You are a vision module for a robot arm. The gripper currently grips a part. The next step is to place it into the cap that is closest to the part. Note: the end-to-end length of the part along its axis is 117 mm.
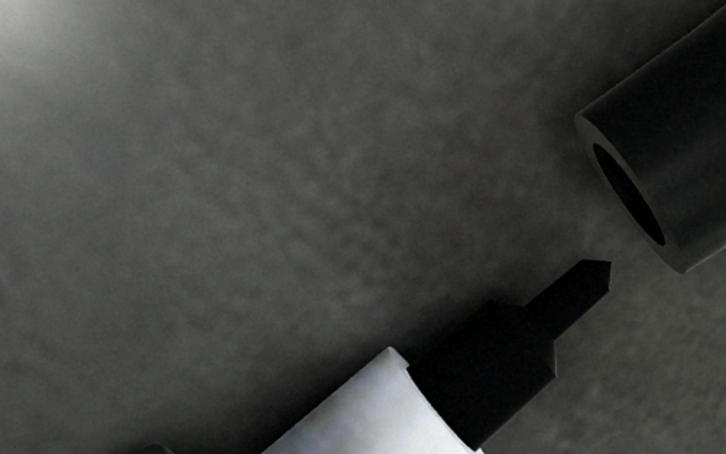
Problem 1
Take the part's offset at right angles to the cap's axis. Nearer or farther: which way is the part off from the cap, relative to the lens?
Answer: Farther
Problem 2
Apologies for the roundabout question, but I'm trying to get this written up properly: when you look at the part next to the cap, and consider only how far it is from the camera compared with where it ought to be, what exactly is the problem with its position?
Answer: It's too far from the camera
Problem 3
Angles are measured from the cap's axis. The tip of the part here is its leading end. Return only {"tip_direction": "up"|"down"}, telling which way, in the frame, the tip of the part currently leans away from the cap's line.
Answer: {"tip_direction": "up"}
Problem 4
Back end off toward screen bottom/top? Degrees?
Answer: Toward screen bottom, 6°
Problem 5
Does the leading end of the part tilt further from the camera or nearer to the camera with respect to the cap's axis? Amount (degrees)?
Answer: further, 2°
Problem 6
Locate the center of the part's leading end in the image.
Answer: (611, 261)
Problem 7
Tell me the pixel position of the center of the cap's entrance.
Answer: (628, 194)
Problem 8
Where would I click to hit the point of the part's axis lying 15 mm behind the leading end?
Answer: (490, 366)
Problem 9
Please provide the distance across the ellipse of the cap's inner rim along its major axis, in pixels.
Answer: 123 px
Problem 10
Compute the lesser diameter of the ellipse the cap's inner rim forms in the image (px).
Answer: 20 px
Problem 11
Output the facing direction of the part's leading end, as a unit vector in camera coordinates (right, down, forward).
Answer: [0.76, -0.64, 0.12]
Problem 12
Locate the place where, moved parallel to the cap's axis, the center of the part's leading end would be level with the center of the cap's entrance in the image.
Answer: (640, 241)
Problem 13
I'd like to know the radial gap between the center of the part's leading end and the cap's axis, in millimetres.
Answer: 10.6 mm
